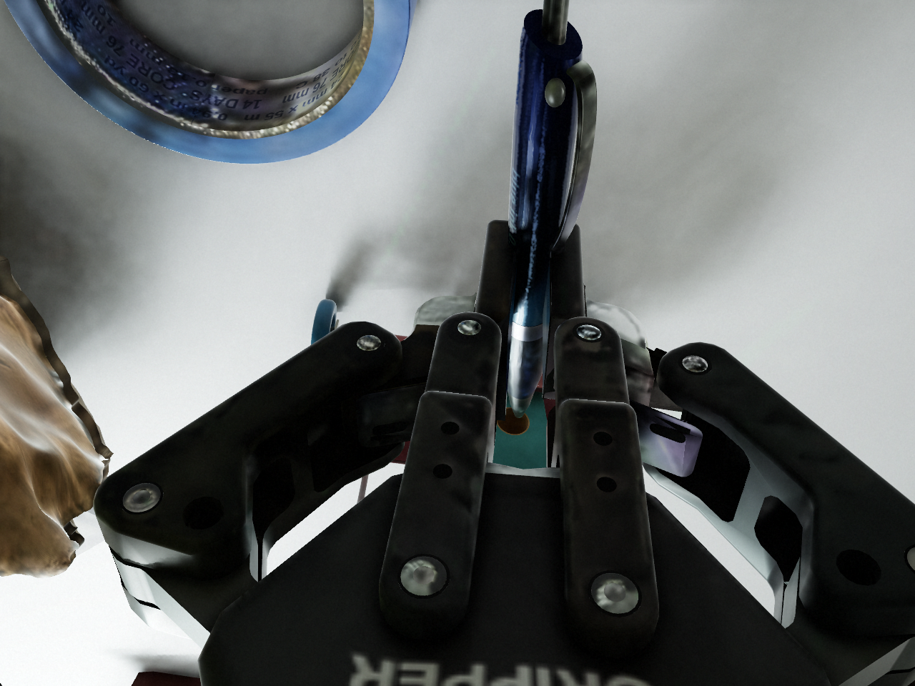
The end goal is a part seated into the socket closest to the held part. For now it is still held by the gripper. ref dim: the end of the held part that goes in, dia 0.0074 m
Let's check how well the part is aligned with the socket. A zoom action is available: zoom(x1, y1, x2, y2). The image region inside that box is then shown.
zoom(440, 340, 620, 520)
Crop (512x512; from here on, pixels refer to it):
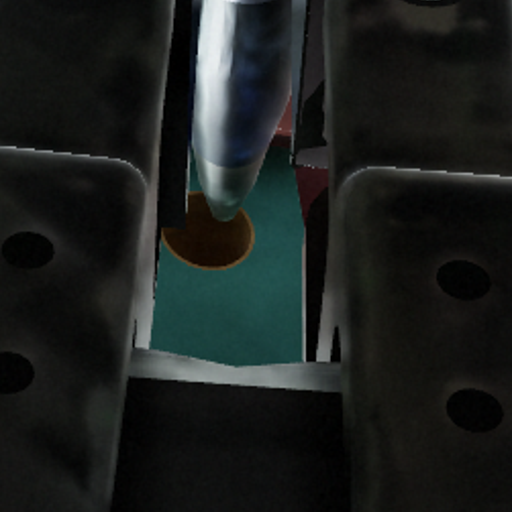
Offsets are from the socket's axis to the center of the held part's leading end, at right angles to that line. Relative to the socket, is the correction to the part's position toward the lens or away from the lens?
Away from the lens
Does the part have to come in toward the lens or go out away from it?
out
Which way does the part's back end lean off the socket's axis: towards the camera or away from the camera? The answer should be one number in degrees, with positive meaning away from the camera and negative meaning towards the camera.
-9
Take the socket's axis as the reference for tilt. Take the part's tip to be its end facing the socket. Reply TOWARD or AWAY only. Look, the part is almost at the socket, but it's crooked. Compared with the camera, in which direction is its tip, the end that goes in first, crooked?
AWAY
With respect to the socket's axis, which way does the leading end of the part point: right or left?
right
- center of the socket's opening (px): [206, 230]
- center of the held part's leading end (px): [223, 211]
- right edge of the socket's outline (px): [250, 244]
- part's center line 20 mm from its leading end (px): [233, 106]
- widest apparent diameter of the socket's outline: 91 px
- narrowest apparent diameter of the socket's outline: 71 px
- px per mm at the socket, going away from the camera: 7.6
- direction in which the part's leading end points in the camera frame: [0.01, 0.56, 0.83]
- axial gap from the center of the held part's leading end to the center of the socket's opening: 10.7 mm
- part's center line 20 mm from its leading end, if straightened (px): [264, 86]
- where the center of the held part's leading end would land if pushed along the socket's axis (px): [203, 271]
